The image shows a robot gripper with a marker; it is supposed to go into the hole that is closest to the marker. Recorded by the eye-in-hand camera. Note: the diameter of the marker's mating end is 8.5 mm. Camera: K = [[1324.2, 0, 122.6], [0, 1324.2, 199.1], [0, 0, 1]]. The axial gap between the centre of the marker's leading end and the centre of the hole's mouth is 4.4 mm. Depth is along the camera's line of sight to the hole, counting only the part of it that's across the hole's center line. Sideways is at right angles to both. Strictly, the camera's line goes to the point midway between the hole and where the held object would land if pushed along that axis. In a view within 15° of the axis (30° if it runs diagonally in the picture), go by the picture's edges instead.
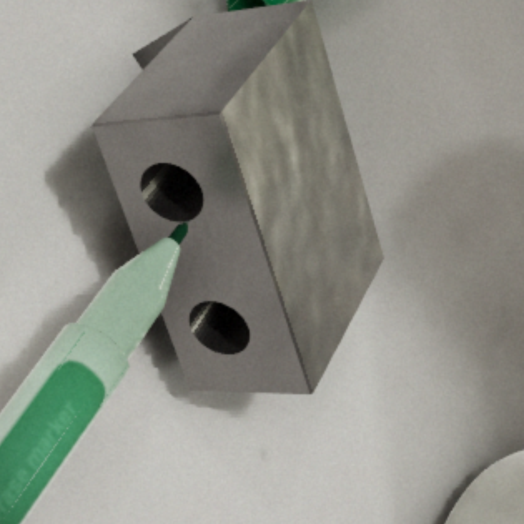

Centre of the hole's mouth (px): (171, 192)
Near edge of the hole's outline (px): (187, 171)
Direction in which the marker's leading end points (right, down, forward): [0.52, -0.68, 0.53]
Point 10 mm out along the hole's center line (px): (142, 229)
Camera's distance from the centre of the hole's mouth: 19.2 cm
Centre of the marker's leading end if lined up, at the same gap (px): (159, 208)
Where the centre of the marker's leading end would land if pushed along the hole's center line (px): (201, 203)

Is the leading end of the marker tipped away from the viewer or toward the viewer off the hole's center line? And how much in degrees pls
Toward, 15°

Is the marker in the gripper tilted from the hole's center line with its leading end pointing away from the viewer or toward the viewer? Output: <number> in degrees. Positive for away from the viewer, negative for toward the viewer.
-15
